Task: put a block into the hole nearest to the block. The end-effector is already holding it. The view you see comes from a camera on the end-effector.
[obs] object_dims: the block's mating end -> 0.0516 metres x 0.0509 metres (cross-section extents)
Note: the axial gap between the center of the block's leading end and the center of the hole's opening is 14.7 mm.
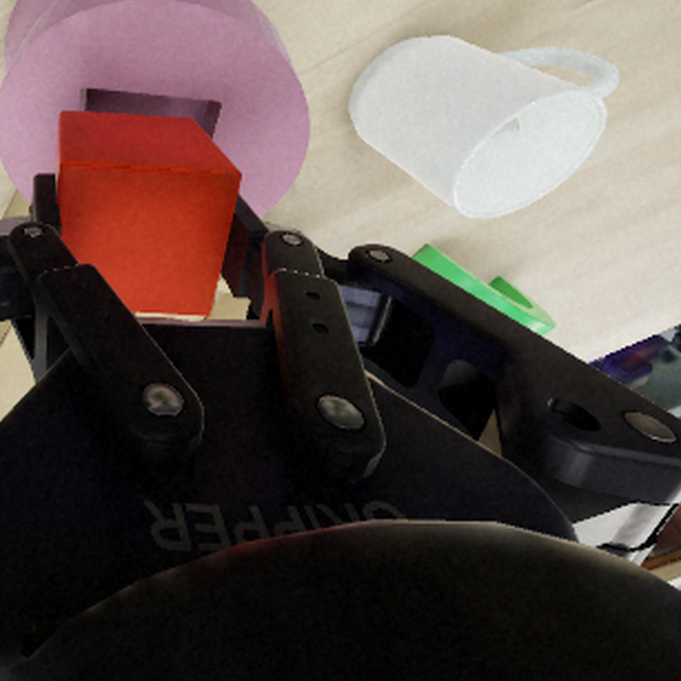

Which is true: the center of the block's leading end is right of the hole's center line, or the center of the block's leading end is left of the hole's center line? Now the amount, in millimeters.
Left, 7.5 mm

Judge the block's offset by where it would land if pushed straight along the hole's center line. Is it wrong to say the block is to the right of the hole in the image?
Yes

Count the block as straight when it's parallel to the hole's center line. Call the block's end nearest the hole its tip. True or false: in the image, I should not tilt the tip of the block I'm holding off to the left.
True

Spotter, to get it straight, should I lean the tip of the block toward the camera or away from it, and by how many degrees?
Toward the camera, 17°

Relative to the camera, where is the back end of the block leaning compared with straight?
Toward the camera

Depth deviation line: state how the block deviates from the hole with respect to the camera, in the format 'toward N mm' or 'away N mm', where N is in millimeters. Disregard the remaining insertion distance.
away 2.4 mm

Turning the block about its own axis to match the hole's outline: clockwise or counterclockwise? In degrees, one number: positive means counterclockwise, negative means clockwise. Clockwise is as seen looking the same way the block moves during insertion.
1
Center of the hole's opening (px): (140, 148)
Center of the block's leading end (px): (119, 174)
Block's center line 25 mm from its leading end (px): (127, 203)
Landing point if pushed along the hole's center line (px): (121, 151)
